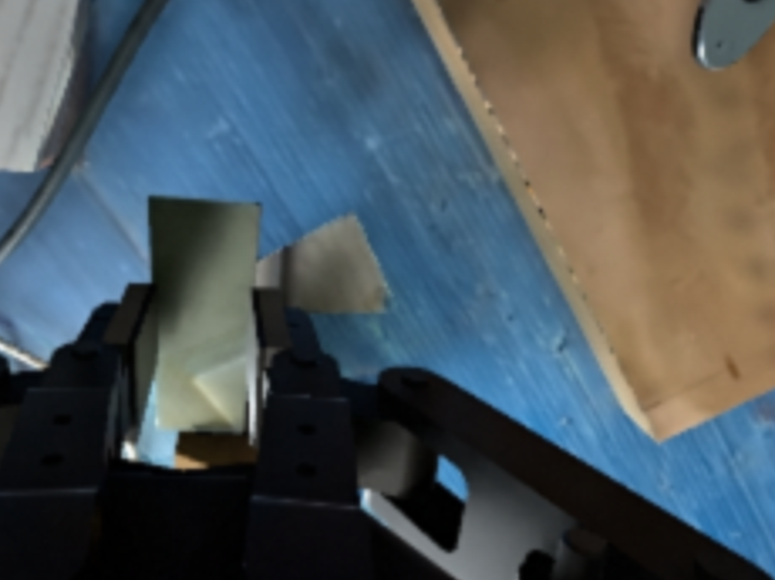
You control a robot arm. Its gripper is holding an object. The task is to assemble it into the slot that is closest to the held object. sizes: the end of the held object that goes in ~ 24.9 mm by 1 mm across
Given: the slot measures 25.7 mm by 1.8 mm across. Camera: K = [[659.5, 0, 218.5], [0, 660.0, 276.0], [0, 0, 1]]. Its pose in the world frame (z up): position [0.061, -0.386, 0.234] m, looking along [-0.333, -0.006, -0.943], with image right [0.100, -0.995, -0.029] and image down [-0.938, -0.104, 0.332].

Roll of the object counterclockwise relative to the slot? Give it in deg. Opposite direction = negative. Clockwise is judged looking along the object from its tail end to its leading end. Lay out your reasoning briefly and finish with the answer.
Across its leading end, its midline runs from [157, 428] to [242, 434]
Matched to the slot, that would run from [157, 429] to [242, 434]
So it's rolled about 1° clockwise
Answer: -1
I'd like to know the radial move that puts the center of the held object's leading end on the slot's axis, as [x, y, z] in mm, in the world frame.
[0.9, -11.2, -3.3]
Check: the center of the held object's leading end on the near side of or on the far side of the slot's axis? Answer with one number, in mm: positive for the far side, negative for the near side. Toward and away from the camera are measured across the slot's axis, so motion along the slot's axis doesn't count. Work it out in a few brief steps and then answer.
Leading end at [199, 431], slot at [240, 433]
Gap along the axis ≈ 2.3 mm
Pushed straight in, it lands at [199, 438]
Its miss has a component of 6.3 px to the near side
Scale that way ≈ 2.0 px/mm
Offset = 6.3 / 2.0 = 3.2 mm
Answer: -3.2
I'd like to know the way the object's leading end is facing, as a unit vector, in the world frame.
[-0.98, -0.06, -0.21]
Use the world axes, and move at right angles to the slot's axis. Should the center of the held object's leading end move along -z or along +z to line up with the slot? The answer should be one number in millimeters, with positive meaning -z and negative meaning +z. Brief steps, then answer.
Move right ≈ 11.3 mm, along [0.08, -1.00, -0.01]
Move to the far side ≈ 3.1 mm, along [0.00, 0.01, -1.00]
z: 11.3 × -0.01 + 3.1 × -1.0 = -3.2 mm
Answer: 3.2
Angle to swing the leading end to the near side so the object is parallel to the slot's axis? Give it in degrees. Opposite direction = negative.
12
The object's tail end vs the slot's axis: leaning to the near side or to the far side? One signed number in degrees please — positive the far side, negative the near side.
-12
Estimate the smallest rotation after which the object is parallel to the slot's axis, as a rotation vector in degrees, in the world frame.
[-1, 12, 1]
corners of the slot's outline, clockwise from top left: [195, 430], [285, 433], [285, 437], [194, 433]
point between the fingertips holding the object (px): [202, 334]
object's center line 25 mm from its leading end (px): [201, 360]
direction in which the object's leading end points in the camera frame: [-0.03, 0.85, 0.52]
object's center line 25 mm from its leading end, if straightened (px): [201, 349]
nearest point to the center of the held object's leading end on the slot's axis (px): [240, 426]
